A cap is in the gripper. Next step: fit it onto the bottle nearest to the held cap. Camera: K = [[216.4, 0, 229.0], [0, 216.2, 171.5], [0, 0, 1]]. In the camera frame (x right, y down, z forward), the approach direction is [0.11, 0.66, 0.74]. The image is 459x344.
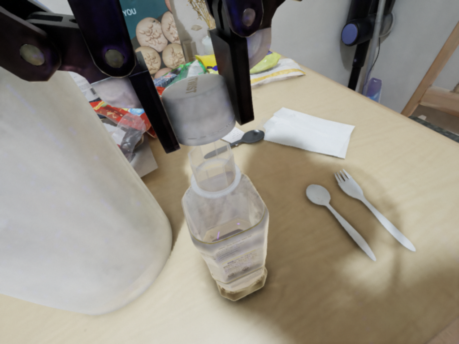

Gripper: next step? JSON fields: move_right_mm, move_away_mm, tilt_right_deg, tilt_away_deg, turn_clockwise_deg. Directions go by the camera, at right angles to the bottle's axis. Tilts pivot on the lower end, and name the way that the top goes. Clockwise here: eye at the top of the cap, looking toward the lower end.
{"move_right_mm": -0.7, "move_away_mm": -0.1, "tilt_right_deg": 4, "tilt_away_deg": -8, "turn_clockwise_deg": 0}
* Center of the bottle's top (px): (210, 153)
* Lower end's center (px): (205, 127)
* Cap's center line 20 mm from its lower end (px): (192, 88)
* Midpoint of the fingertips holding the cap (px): (205, 127)
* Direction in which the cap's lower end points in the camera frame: [0.20, 0.73, 0.65]
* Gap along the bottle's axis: 18.2 mm
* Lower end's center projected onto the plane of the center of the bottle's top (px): (211, 153)
